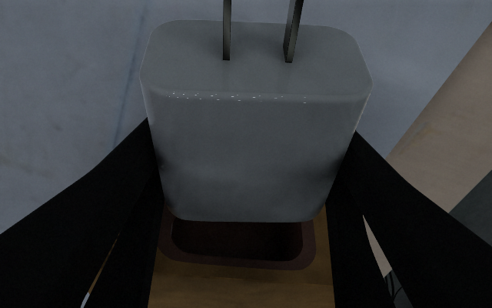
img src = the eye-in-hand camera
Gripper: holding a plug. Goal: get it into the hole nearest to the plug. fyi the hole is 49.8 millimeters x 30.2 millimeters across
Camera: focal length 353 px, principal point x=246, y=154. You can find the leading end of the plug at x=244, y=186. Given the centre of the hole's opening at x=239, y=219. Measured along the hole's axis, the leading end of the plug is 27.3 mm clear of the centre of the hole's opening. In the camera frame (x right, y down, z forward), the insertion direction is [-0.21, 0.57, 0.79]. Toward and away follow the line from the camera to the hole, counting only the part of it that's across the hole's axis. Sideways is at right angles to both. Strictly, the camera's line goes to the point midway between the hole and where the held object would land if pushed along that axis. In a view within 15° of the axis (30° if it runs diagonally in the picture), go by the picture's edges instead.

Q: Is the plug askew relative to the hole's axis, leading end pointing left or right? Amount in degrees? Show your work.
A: Leading end at x=244, y=186
50 mm back along its center line: x=257, y=47
If it were straight, that would be at x=294, y=63
The difference has a component of 40.9 px left
At about 4.82 px/mm, that's 40.9 / 4.82 = 8.5 mm
Its tail end leans asin(8.5 / 50) = 10° that way, so its leading end points right
So: 10° right
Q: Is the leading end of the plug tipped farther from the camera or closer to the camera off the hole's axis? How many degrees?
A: 2° closer
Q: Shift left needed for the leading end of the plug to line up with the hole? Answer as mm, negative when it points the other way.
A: -2.8
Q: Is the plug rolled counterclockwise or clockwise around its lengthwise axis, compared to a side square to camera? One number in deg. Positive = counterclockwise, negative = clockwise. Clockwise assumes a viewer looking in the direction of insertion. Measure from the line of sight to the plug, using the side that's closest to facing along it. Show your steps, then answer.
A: Across its leading end, its midline runs from x=169, y=184 to x=317, y=187
Square to the camera, that would run from x=171, y=179 to x=318, y=193
So it's rolled about 5° counterclockwise
So: 5
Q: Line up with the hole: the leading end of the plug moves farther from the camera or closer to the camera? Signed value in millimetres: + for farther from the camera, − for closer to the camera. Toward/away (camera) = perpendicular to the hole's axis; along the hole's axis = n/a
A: 2.8
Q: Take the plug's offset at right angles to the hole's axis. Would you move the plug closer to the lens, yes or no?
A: No
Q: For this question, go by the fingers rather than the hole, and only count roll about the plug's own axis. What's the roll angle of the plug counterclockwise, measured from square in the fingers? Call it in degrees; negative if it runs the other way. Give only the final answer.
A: 2
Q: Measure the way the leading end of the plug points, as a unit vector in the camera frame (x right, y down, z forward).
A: [-0.06, 0.65, 0.76]
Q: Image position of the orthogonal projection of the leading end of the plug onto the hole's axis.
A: x=255, y=183
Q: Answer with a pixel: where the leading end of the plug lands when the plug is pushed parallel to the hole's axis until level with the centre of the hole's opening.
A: x=229, y=222
